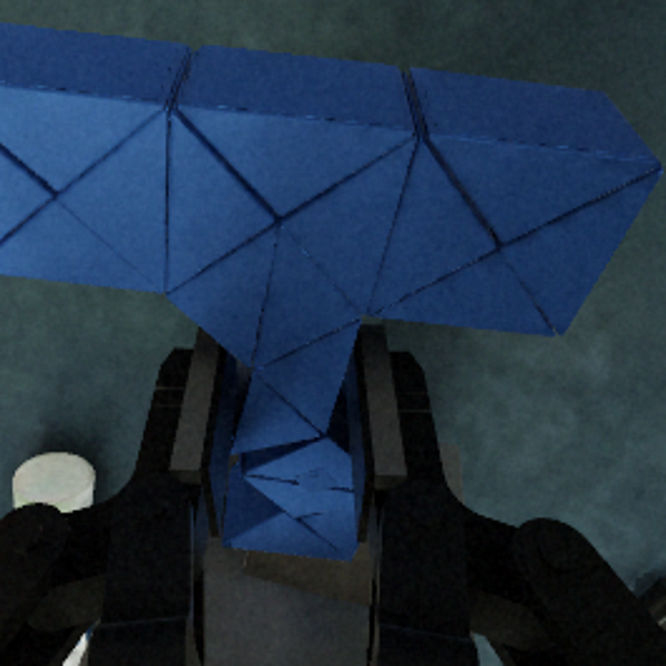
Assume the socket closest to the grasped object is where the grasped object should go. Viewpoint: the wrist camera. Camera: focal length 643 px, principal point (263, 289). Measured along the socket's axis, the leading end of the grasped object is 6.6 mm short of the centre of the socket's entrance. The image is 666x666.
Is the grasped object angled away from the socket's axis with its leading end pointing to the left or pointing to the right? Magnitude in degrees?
right, 1°
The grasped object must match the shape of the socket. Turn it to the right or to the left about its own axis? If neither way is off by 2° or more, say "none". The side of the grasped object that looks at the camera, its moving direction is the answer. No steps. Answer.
left
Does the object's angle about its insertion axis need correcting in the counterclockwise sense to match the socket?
No.
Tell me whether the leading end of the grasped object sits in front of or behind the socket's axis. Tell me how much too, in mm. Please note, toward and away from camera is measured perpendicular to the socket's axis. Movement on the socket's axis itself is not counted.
behind, 1.1 mm
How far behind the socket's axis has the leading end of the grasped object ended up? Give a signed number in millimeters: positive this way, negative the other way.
1.1
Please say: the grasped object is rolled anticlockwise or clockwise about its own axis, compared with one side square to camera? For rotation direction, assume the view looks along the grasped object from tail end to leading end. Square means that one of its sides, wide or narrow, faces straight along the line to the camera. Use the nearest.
anticlockwise
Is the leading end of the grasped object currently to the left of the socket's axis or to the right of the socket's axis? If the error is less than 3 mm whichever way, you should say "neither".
left
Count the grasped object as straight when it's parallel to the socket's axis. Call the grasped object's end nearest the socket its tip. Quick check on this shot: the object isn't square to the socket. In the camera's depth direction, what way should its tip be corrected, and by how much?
Toward the camera, 6°
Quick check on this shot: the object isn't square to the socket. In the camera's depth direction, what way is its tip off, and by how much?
Away from the camera, 6°
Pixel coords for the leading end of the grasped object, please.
(293, 476)
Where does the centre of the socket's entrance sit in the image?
(330, 508)
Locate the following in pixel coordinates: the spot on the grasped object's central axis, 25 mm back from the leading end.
(305, 422)
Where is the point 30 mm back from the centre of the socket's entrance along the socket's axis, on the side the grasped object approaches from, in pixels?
(353, 437)
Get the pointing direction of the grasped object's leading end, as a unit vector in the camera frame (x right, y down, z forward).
[-0.09, 0.75, 0.66]
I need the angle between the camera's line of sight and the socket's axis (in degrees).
37°
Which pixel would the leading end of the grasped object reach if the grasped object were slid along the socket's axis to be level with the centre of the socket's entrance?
(289, 491)
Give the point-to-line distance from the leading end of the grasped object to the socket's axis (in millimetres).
12.5 mm
